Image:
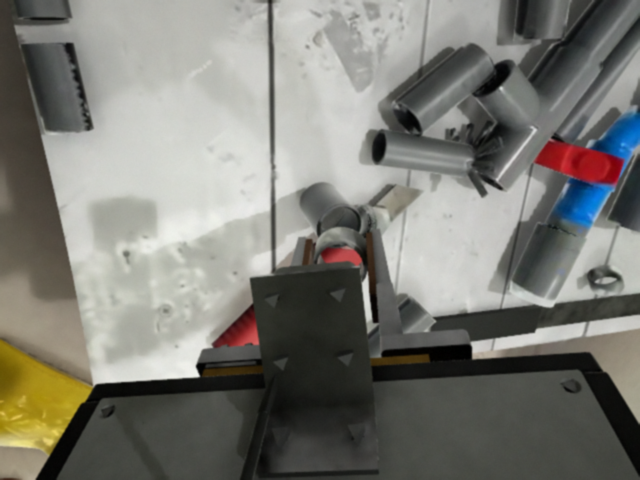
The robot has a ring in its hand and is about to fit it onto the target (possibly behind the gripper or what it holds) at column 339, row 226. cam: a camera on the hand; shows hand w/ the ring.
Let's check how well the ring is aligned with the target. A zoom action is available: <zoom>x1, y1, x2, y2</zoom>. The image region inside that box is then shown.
<zoom>270, 180, 400, 310</zoom>
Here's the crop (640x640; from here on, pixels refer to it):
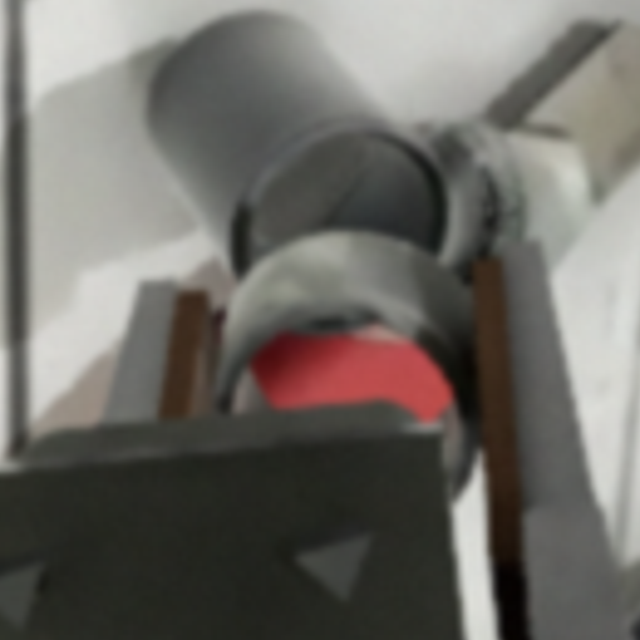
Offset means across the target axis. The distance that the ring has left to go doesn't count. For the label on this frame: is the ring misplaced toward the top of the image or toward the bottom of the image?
Bottom
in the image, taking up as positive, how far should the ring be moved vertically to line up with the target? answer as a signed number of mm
+5.6 mm
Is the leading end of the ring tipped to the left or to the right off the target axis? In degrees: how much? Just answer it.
right, 21°
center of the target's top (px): (341, 229)
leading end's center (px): (355, 346)
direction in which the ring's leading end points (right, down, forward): [0.09, -0.37, 0.93]
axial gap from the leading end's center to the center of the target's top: 17.7 mm
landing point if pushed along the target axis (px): (304, 282)
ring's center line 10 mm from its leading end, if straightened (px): (387, 387)
